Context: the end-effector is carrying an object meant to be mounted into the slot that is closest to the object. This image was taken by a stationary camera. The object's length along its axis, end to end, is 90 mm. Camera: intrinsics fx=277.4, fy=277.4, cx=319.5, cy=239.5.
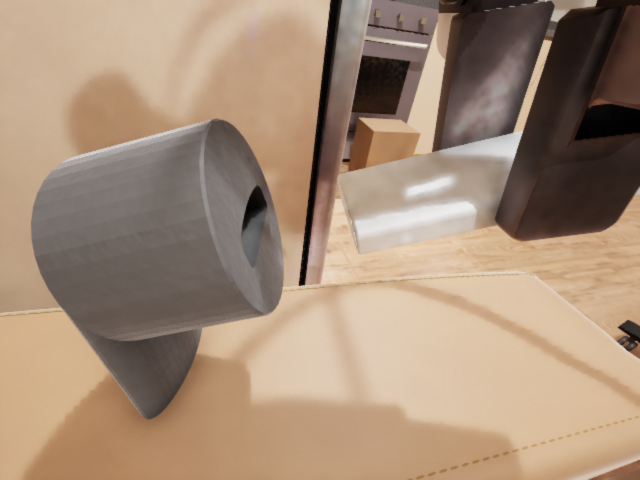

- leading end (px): (345, 206)
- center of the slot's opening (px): (255, 218)
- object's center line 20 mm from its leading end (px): (419, 189)
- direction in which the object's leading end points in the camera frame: [-0.97, 0.22, 0.06]
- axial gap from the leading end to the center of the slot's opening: 25.2 mm
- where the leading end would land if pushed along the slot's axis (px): (255, 226)
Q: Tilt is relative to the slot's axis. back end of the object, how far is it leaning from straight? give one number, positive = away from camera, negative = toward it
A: +2.1°
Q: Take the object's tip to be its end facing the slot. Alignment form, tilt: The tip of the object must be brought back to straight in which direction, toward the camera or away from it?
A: The tip must be brought back 2.1° away from the camera.
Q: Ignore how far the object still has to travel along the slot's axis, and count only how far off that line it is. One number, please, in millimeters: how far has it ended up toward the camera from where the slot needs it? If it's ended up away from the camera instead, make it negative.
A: +1.5 mm
